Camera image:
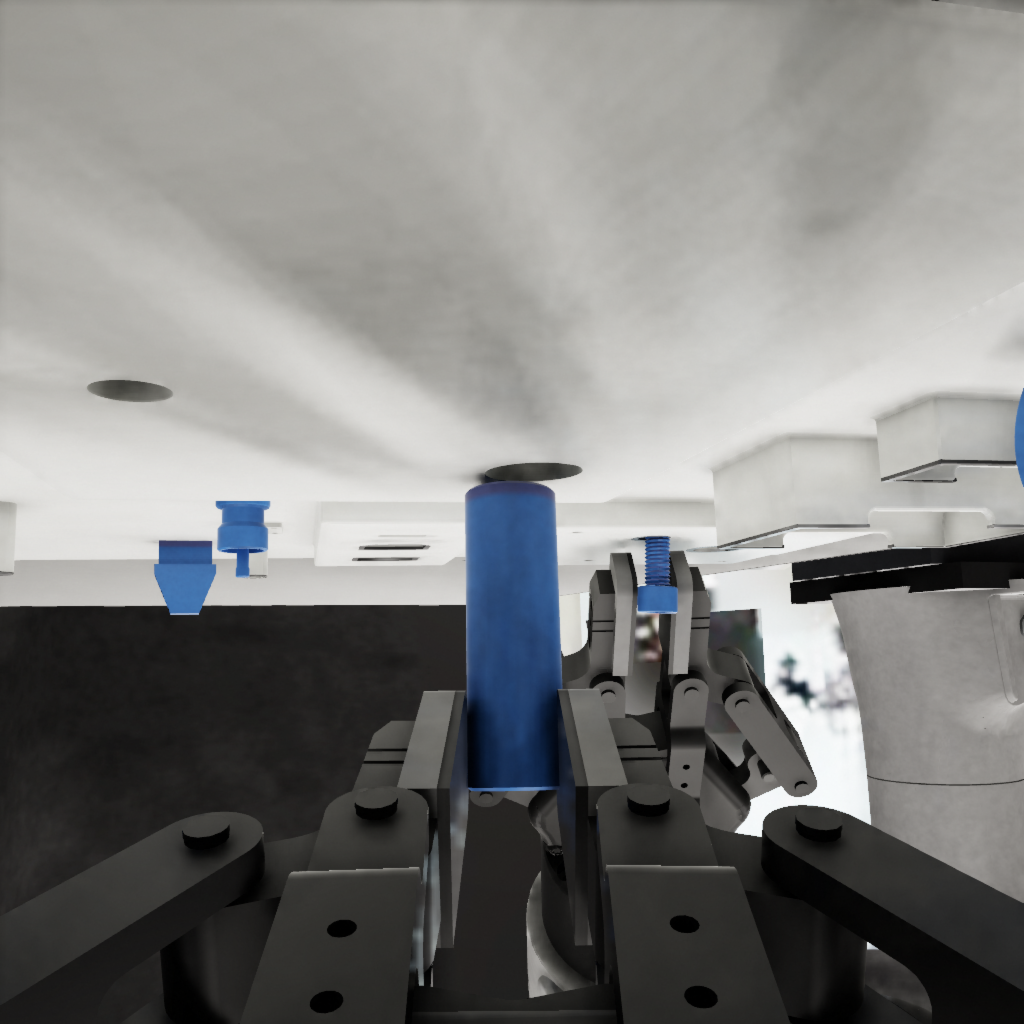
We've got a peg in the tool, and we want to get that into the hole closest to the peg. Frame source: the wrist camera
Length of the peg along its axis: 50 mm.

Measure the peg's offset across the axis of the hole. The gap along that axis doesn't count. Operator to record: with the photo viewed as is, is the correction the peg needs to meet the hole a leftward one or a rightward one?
Rightward
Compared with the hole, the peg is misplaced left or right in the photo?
Left
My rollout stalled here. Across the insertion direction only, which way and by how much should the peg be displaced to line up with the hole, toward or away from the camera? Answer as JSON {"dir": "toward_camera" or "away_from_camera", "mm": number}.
{"dir": "toward_camera", "mm": 3.1}
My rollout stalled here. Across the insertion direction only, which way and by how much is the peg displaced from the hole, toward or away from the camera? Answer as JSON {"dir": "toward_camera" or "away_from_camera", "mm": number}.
{"dir": "away_from_camera", "mm": 3.1}
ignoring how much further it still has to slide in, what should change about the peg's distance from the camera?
make it closer
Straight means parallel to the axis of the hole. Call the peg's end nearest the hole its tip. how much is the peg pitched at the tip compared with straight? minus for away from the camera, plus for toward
-6.4°
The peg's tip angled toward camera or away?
away
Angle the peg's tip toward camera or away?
toward
